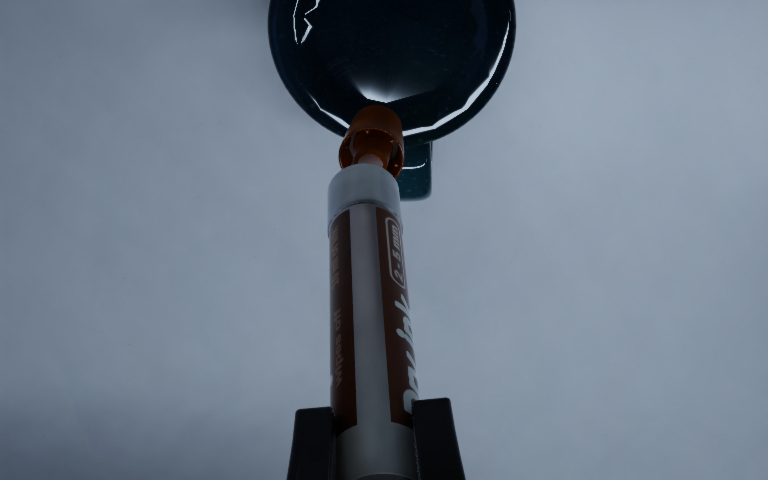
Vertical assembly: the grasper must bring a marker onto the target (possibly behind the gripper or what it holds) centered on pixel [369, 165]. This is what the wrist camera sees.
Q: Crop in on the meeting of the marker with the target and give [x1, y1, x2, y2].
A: [280, 140, 440, 300]
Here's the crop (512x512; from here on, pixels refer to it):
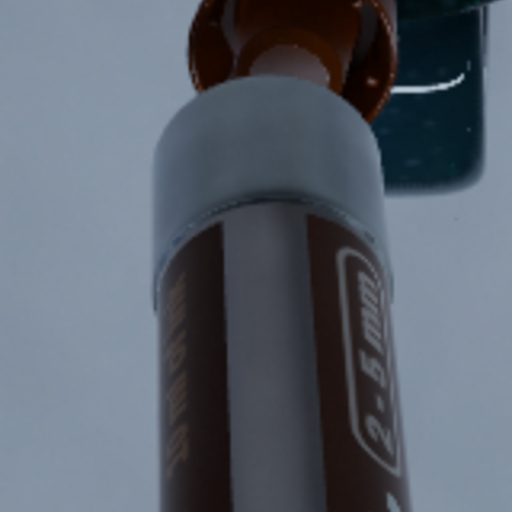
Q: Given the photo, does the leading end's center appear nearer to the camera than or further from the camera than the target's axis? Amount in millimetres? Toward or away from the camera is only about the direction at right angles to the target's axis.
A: further, 0.2 mm
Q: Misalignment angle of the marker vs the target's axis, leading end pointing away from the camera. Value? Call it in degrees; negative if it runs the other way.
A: -10
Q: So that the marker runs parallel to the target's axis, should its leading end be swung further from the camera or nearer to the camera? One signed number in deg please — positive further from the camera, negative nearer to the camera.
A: 10
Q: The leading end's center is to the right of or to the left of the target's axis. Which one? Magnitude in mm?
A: left, 0.3 mm
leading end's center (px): [266, 168]
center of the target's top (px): [287, 82]
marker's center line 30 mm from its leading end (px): [279, 416]
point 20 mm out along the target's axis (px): [267, 183]
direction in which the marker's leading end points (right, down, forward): [-0.05, -0.62, 0.78]
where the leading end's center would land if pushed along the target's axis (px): [283, 83]
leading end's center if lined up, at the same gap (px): [270, 167]
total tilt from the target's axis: 13°
